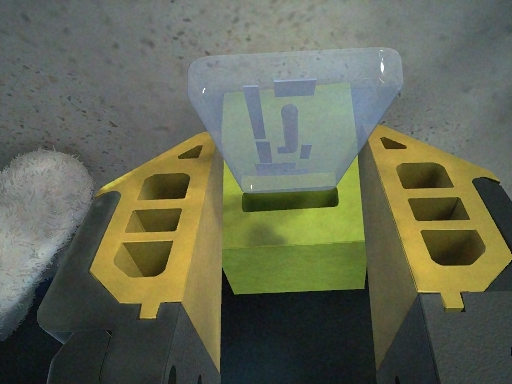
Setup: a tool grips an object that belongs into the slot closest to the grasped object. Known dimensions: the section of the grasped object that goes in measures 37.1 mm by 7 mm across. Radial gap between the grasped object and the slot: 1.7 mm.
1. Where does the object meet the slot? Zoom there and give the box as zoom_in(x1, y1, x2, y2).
zoom_in(150, 0, 450, 300)
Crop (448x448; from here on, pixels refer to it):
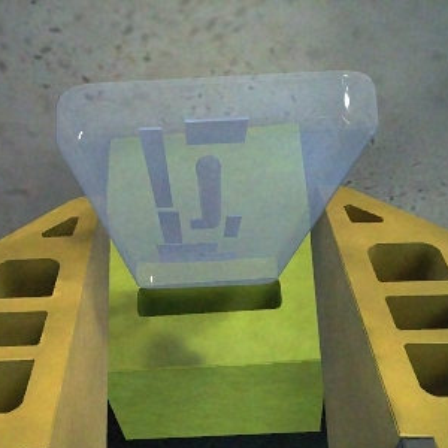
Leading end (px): (206, 274)
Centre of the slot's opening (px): (208, 297)
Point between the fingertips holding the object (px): (208, 203)
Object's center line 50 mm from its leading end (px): (207, 237)
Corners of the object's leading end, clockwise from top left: (142, 264), (269, 258), (270, 284), (143, 289)
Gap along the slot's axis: 12.2 mm
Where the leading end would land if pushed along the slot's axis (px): (209, 298)
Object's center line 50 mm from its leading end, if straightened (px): (187, 145)

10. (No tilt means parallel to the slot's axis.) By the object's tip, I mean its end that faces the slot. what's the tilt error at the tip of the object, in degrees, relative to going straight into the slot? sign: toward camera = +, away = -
-25°

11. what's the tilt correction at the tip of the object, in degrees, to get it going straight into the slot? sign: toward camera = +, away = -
+25°

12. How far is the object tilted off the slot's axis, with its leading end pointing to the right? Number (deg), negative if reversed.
-1

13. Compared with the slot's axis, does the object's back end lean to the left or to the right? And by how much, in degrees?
Right, 1 degree

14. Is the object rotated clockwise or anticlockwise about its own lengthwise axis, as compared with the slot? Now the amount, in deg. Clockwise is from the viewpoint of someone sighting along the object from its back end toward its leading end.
0 degrees

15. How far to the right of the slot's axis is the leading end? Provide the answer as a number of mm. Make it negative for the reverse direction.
0.4

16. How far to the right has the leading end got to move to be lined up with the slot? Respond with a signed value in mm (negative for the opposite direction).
-0.4
